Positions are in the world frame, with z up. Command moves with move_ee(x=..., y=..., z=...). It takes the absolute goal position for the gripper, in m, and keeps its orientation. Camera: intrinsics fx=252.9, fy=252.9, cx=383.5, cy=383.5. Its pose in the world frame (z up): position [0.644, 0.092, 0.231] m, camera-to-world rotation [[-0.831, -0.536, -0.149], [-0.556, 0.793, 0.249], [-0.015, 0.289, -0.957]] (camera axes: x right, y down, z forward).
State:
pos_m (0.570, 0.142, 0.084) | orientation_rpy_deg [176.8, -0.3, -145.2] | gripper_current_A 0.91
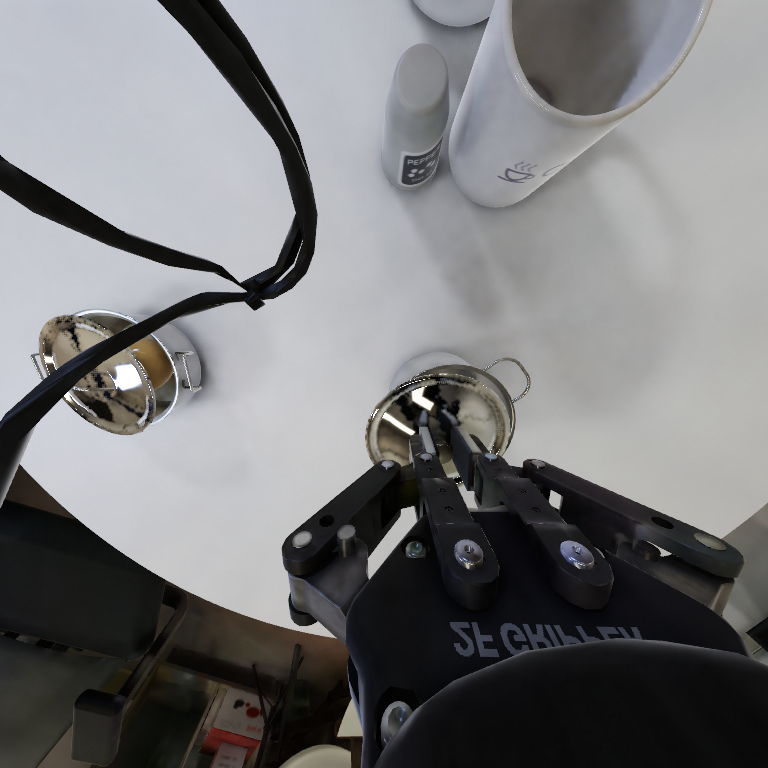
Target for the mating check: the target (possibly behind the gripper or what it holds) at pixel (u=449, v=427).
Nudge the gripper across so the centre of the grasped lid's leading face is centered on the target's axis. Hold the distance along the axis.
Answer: move_ee(x=0.561, y=0.134, z=0.084)
